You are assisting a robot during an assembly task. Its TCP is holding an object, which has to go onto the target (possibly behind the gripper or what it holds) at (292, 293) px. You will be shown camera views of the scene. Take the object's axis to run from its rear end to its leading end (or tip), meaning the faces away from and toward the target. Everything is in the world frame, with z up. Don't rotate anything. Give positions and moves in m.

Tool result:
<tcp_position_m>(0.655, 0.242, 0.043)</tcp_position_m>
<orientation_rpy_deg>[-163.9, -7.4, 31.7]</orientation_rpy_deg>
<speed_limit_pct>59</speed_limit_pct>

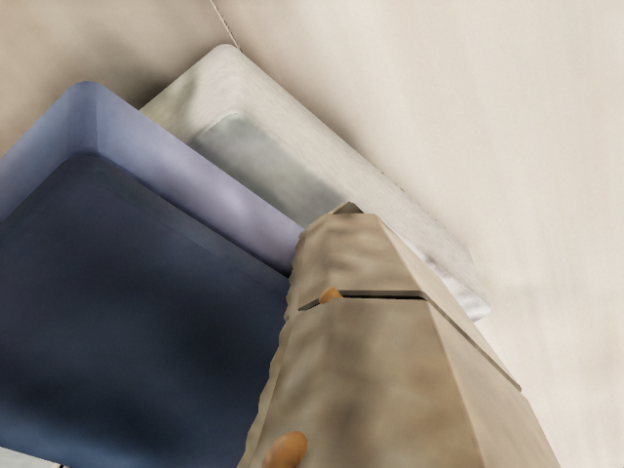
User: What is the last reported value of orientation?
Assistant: [-163.9, -7.4, 31.7]
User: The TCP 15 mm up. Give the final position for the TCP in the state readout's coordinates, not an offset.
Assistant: (0.655, 0.242, 0.058)
